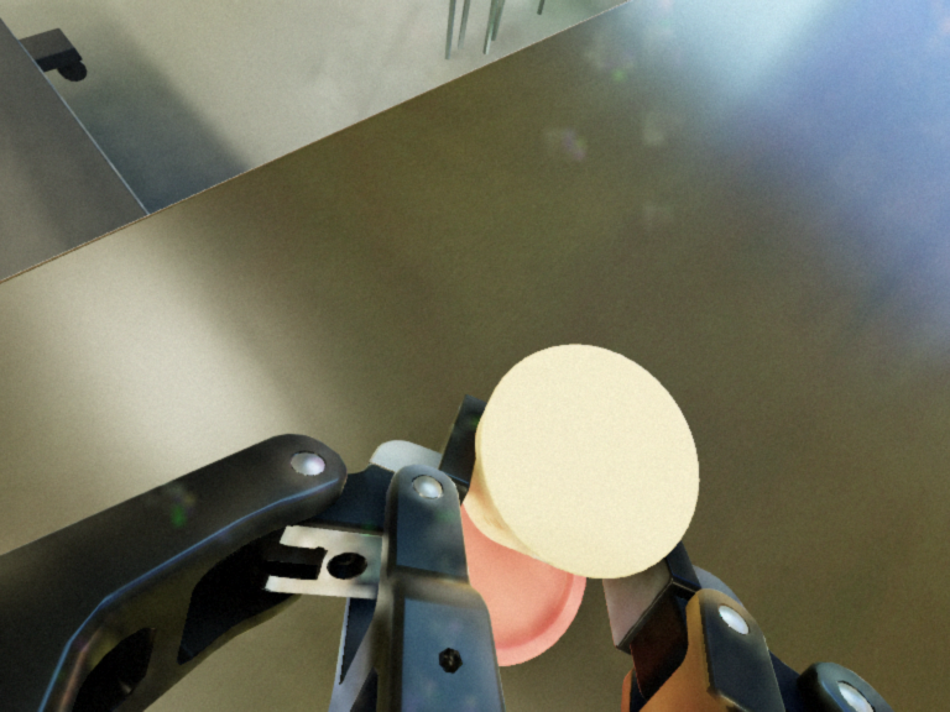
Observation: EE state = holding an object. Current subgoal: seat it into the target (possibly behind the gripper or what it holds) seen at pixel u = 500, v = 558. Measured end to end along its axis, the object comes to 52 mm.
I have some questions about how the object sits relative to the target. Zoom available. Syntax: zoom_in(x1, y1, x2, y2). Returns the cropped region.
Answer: zoom_in(240, 152, 800, 712)
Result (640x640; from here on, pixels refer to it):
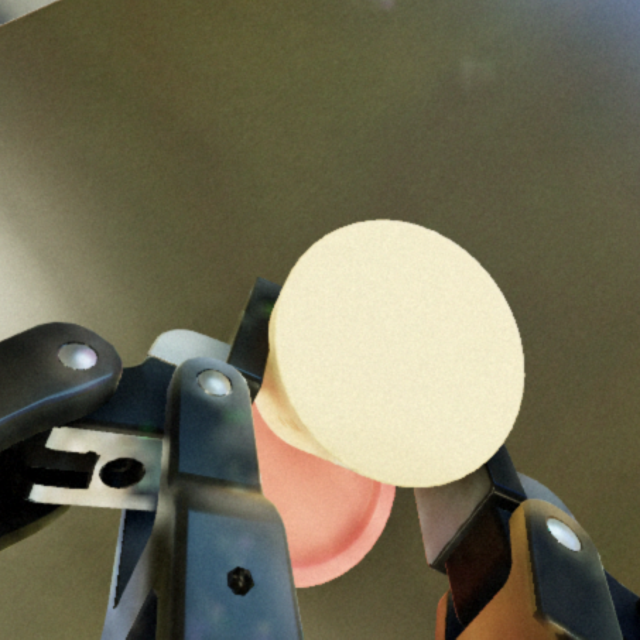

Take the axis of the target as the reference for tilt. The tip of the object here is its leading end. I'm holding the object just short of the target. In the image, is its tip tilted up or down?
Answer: Down

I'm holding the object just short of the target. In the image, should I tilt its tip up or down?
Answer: Up

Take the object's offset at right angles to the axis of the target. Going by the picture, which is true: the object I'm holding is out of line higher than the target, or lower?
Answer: higher

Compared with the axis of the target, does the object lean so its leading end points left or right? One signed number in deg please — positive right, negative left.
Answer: -2

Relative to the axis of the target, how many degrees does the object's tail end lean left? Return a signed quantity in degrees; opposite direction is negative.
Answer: -2
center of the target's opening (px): (297, 464)
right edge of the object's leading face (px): (385, 377)
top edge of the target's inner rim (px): (295, 371)
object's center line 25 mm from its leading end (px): (351, 363)
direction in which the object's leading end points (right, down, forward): [-0.19, 0.38, 0.91]
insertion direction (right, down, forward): [-0.16, 0.34, 0.93]

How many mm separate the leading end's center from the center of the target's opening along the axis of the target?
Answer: Can't tell exactly from nearly end-on: roughly 0 to 13 mm. A look from the side would settle it.
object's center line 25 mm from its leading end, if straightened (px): (348, 368)
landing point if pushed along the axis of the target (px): (316, 377)
